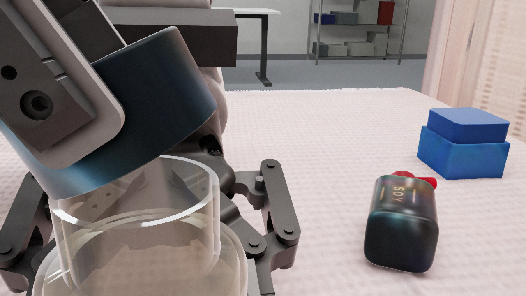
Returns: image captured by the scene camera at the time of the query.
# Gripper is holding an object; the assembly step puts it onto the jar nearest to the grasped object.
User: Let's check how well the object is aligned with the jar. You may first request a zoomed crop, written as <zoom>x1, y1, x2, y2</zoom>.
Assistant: <zoom>0, 6, 290, 296</zoom>
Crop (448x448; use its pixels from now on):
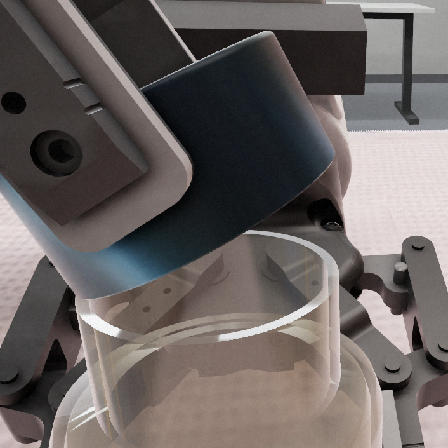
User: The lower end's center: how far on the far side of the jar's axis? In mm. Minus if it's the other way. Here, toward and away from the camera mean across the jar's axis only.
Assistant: -0.5
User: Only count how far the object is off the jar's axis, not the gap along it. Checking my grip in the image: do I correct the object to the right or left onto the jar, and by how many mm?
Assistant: Left, 0.6 mm
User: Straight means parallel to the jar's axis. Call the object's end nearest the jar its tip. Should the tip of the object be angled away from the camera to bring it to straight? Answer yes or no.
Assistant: yes
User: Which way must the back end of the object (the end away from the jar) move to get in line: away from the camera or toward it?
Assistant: Toward it
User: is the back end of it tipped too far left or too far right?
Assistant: left
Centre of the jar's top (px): (213, 276)
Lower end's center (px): (211, 215)
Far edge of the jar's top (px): (209, 230)
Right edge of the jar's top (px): (337, 262)
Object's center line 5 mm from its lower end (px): (198, 195)
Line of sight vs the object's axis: 79.6°
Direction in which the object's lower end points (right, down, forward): [0.42, 0.85, 0.33]
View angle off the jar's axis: 64.4°
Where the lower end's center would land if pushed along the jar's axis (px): (216, 277)
